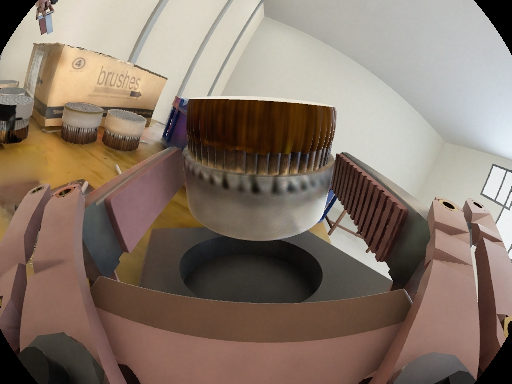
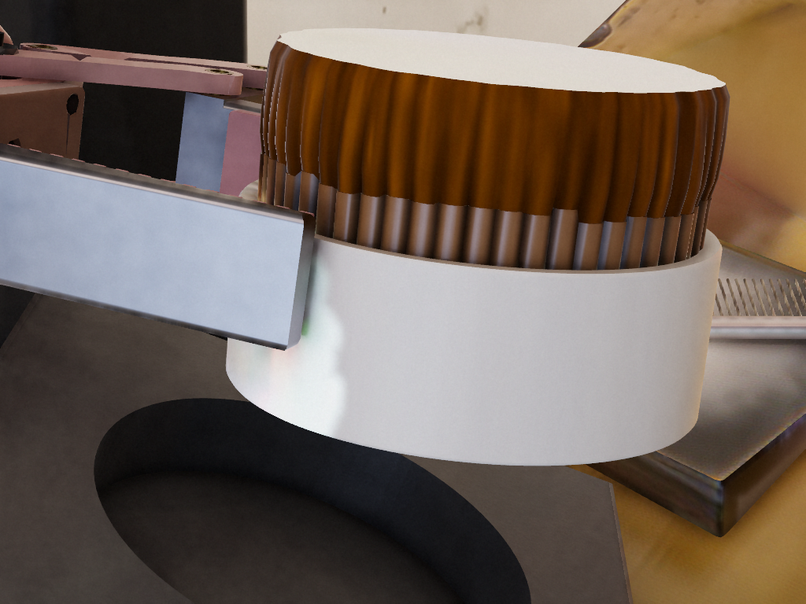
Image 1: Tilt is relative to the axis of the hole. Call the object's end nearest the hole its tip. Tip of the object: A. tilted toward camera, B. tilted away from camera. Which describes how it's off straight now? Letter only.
B
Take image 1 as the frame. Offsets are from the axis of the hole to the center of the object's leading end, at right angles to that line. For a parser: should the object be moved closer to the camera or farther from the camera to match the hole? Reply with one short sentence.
It should be moved closer to the camera.
